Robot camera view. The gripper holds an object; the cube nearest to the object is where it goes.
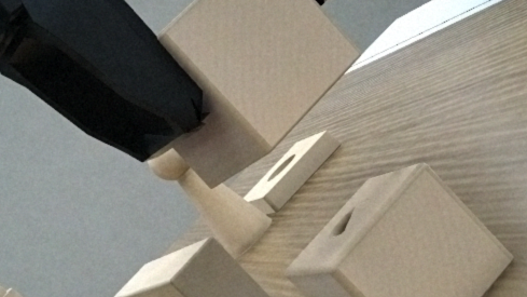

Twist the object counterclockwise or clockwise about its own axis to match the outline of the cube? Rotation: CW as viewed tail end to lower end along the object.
Clockwise
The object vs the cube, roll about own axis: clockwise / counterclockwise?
Counterclockwise
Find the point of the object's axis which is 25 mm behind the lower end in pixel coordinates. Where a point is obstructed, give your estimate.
(199, 32)
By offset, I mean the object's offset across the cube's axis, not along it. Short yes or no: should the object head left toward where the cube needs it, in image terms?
Yes
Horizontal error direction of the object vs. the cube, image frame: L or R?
R
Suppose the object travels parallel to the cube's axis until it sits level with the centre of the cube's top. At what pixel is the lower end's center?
(369, 212)
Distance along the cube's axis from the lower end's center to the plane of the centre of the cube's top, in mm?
25 mm
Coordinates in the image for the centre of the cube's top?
(349, 218)
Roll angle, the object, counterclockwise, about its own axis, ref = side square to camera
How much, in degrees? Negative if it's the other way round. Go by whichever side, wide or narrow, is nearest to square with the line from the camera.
+30
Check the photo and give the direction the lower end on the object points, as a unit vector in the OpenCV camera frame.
[0.68, 0.71, 0.17]
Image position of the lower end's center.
(285, 124)
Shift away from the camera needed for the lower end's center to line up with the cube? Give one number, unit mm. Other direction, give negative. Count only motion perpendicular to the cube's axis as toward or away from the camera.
+8
